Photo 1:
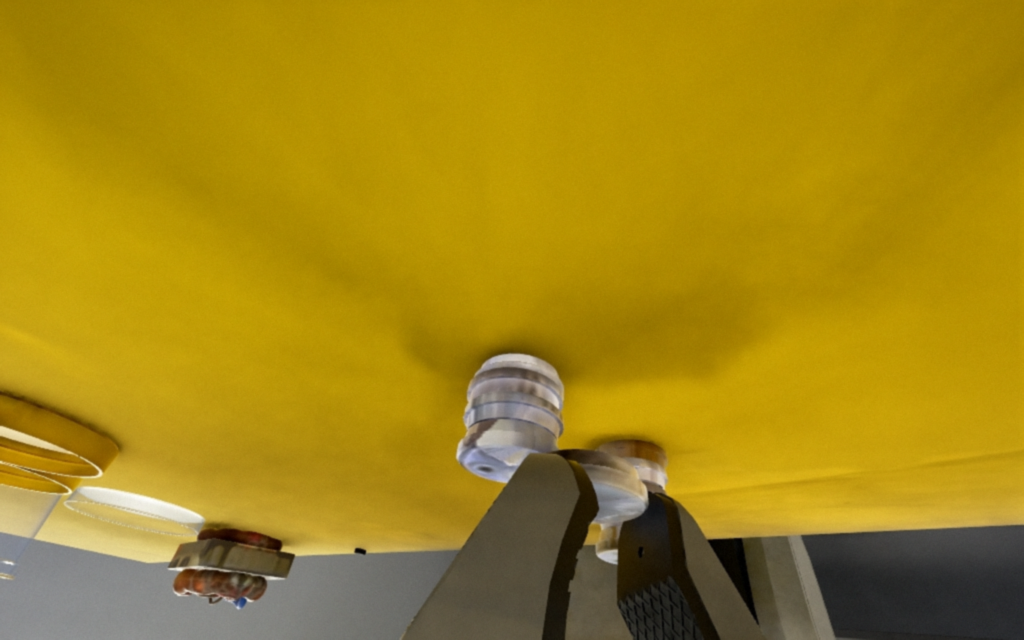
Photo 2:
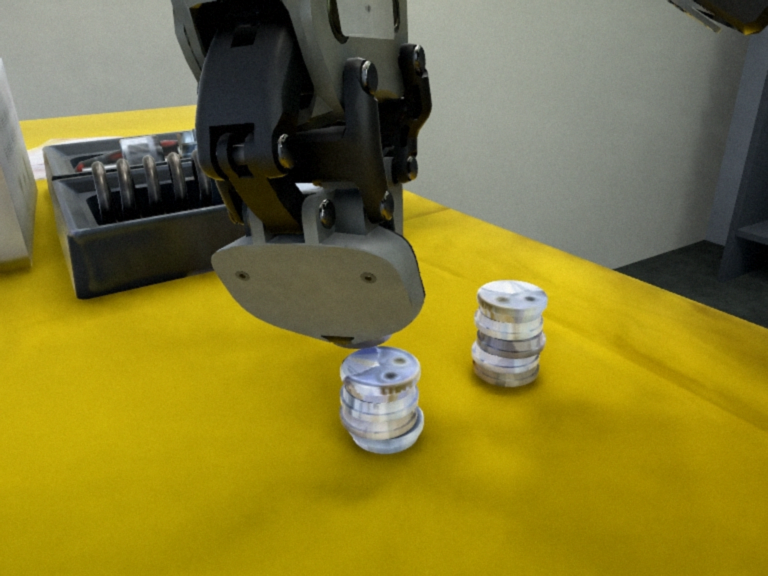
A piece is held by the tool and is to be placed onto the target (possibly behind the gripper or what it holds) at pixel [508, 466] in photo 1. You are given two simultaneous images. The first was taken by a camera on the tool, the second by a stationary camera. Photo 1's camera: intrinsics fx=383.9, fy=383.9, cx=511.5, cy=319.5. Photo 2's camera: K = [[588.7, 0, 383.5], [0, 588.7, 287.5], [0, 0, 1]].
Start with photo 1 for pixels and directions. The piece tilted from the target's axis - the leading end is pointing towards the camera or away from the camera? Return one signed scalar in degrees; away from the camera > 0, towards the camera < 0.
+1.4
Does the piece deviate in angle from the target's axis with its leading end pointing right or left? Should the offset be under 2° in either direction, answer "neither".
neither
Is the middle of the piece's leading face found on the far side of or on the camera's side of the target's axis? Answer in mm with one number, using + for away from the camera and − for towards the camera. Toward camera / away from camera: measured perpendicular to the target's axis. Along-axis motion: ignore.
-8
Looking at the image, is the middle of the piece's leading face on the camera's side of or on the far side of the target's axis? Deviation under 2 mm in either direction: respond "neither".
Camera's side
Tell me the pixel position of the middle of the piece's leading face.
[582, 472]
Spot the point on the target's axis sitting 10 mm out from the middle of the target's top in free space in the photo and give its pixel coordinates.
[503, 510]
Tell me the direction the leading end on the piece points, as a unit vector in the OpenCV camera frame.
[0.12, -0.72, 0.68]
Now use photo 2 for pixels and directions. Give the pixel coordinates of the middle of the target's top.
[380, 364]
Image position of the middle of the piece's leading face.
[360, 331]
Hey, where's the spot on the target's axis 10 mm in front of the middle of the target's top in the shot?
[379, 338]
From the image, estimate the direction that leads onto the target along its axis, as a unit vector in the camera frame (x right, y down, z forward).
[0.02, 0.91, 0.42]
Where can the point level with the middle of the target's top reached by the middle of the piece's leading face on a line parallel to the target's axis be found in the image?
[360, 338]
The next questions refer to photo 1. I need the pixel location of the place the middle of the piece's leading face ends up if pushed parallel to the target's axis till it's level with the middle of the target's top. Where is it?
[582, 460]
